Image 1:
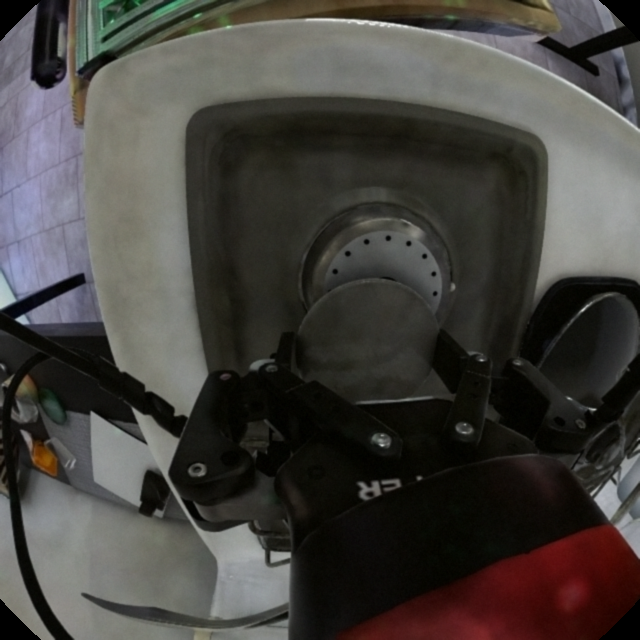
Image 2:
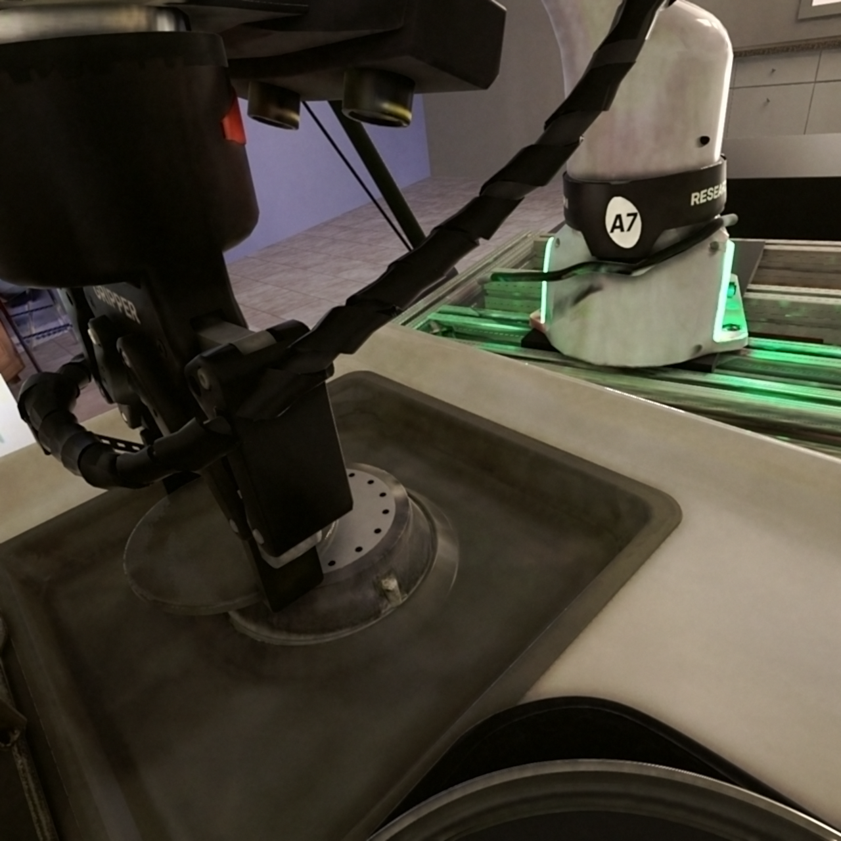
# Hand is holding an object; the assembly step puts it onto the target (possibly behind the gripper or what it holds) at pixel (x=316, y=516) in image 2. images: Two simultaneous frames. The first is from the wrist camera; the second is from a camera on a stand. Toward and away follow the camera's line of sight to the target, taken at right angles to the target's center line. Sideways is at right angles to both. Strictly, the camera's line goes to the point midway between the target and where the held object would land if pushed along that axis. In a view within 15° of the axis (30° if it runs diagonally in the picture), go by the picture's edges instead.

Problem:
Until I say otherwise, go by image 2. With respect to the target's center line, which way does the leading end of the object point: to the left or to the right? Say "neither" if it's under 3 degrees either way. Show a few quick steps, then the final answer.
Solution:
Leading end at (236, 531)
10 mm back along its center line: (229, 512)
If it were straight, that would be at (229, 512)
The difference has a component of 0.9 px to the right
At about 2.74 px/mm, that's 0.9 / 2.74 = 0.3 mm
Its tail end leans asin(0.3 / 10) = 2° that way, so its leading end points to the left
So: neither

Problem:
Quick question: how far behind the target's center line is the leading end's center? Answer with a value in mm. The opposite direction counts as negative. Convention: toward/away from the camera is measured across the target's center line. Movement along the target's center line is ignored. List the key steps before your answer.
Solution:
Image 2: leading end at (236, 531), target at (316, 516)
Image 1: leading end at (369, 350), target at (385, 292)
Let g be the gap along the axis, d the offset away from image 2's camera, and s the offset to the right in image 2
s ≈ -31.7 mm
In image 2 it looks 3.9 mm out along the axis: 0.78 g + 0.62 d + 0.05 s = 3.9
In image 1 it looks 20.8 mm out along the axis: 0.36 g - 0.79 d - 0.5 s = 20.8
Solving: g = 8.8 mm, d = -2.2 mm
So: -2.2

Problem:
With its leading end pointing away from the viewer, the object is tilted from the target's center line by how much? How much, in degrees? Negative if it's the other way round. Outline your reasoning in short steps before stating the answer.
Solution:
If it were straight, the object would be seen about 53° from end-on
It's seen about 51° from end-on
Its tail end leans 53 - 51 = 2° toward the viewer, so its leading end points away from the viewer
So: 2

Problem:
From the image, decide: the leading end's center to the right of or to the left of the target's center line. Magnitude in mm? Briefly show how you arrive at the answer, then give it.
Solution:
Leading end at (236, 531), target at (316, 516)
Gap along the axis ≈ 8.9 mm
Pushed straight on, it lands at (242, 548)
Its miss has a component of 79.6 px to the left
Scale that way ≈ 2.51 px/mm
Offset = 79.6 / 2.51 = 31.7 mm
So: 31.7 mm left

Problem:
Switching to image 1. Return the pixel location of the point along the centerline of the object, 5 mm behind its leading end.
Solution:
(371, 354)

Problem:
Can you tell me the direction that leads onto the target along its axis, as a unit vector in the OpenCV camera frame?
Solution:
[0.00, -0.38, 0.93]

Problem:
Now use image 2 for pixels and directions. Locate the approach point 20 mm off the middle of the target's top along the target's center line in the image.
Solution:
(305, 479)

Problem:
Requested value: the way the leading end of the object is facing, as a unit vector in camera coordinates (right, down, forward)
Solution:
[0.09, 0.84, 0.53]

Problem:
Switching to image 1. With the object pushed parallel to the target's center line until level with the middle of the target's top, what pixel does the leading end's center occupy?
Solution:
(367, 343)

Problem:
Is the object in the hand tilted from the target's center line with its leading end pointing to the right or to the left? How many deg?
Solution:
2 degrees left

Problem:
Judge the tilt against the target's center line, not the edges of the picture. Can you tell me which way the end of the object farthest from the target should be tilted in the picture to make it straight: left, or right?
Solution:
Left
